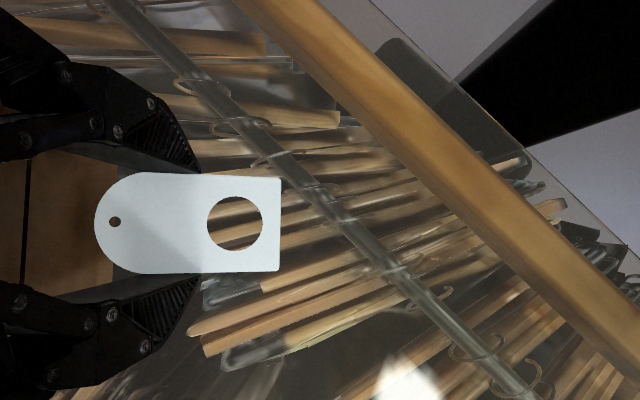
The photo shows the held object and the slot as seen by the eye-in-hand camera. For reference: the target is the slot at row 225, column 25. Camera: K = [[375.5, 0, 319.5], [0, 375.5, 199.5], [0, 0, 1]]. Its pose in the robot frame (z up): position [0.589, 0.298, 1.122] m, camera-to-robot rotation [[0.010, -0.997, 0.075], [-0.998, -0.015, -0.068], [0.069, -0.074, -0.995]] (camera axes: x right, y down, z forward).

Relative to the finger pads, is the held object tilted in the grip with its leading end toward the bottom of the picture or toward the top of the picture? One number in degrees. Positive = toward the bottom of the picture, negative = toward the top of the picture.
-1
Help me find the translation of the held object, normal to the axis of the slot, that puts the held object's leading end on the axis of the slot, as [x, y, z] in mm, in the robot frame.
[-2.3, 0.0, 32.6]
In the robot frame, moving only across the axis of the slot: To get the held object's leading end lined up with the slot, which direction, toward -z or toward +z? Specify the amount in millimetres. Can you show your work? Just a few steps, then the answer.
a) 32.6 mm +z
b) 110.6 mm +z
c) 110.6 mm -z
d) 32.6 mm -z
Move toward the bottom of the picture ≈ 2.1 mm, along [-1.00, 0.00, -0.01]
Move away from the viewer ≈ -32.6 mm, along [0.01, 0.00, -1.00]
z: 2.1 × -0.01 + -32.6 × -1.0 = 32.6 mm
So: a
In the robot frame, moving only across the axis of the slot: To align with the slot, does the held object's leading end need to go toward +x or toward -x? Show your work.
Move toward the bottom of the picture ≈ 2.1 mm, along [-1.00, 0.00, -0.01]
Move away from the viewer ≈ -32.6 mm, along [0.01, 0.00, -1.00]
x: 2.1 × -1.0 + -32.6 × 0.01 = -2.4 mm
So: -x
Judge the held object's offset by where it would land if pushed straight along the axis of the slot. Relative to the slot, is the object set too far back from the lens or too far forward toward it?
Too far back from the lens, 32.6 mm.
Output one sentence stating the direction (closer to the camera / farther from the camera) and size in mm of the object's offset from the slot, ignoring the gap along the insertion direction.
The object is 32.6 mm farther from the camera.
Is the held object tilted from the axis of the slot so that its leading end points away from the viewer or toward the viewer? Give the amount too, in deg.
toward, 13°
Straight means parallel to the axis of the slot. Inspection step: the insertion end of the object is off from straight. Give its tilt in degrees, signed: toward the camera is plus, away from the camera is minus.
13°
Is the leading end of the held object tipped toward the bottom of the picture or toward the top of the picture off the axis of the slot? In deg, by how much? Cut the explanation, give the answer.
0°
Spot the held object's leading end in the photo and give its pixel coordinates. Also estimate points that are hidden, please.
[94, 221]
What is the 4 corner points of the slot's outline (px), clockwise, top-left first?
[27, 158], [31, 160], [23, 292], [18, 294]
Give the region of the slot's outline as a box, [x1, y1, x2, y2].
[18, 158, 31, 294]
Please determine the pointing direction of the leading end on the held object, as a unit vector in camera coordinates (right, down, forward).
[-0.96, -0.03, -0.29]
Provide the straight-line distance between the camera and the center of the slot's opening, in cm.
18.2 cm
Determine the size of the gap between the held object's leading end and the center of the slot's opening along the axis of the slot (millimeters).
8.7 mm
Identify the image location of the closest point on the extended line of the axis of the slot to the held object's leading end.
[49, 225]
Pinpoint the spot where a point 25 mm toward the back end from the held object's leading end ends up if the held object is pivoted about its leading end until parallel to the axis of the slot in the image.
[149, 222]
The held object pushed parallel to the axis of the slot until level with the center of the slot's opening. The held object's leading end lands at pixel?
[75, 221]
